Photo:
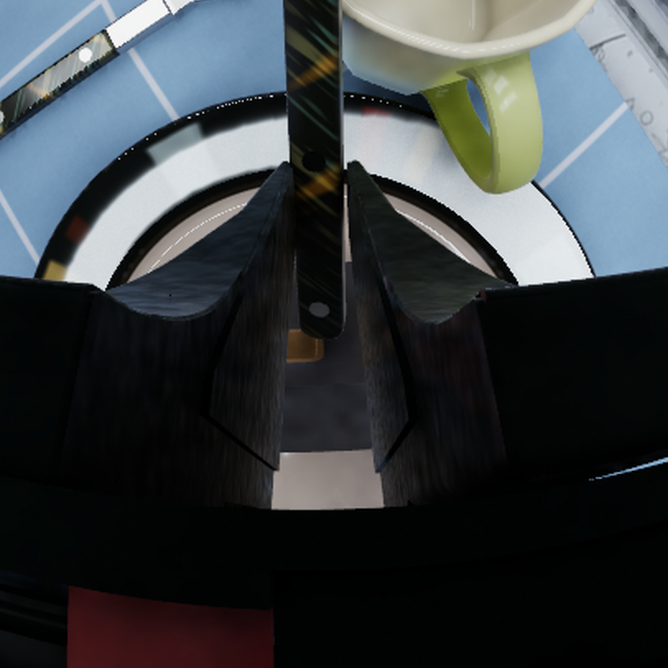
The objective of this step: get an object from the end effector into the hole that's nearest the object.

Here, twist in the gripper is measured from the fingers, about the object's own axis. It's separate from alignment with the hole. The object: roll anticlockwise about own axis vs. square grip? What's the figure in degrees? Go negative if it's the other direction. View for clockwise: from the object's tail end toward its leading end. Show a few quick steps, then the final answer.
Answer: Across its leading end, its midline runs from [306, 329] to [339, 332]
Square in the fingers, that would run from [306, 331] to [339, 331]
So it's rolled about 8° clockwise
Final answer: -8
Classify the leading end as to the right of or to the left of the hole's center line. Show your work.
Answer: Leading end at [323, 331], hole at [291, 345]
Gap along the axis ≈ 3.7 mm
Pushed straight in, it lands at [323, 340]
Its miss has a component of 32.1 px to the right
Scale that way ≈ 3.53 px/mm
Offset = 32.1 / 3.53 = 9.1 mm
Final answer: Right
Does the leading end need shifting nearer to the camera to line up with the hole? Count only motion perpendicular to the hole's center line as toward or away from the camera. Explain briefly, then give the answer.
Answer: Leading end at [323, 331], hole at [291, 345]
Gap along the axis ≈ 3.7 mm
Pushed straight in, it lands at [323, 340]
Its miss has a component of 4.4 px further from the camera
Scale that way ≈ 2.5 px/mm
Offset = 4.4 / 2.5 = 1.8 mm
Final answer: Yes
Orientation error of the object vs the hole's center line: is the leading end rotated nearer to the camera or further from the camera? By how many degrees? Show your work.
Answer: If it were straight, the object would be seen about 44° from end-on
It's seen about 43° from end-on
Its tail end leans 44 - 43 = 1° nearer to the camera, so its leading end points further from the camera
Final answer: 1 degree further
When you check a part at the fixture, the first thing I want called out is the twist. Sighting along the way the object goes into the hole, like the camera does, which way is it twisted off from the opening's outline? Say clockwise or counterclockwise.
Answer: clockwise
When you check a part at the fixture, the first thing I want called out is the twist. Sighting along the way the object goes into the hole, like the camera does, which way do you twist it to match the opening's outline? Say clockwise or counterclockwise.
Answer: counterclockwise
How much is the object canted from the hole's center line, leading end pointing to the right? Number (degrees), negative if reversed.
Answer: 1
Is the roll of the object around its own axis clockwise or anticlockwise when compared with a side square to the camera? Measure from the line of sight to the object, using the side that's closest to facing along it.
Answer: Clockwise
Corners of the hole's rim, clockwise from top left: [266, 332], [316, 332], [317, 358], [265, 359]
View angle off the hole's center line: 43 degrees
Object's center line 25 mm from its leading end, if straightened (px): [321, 264]
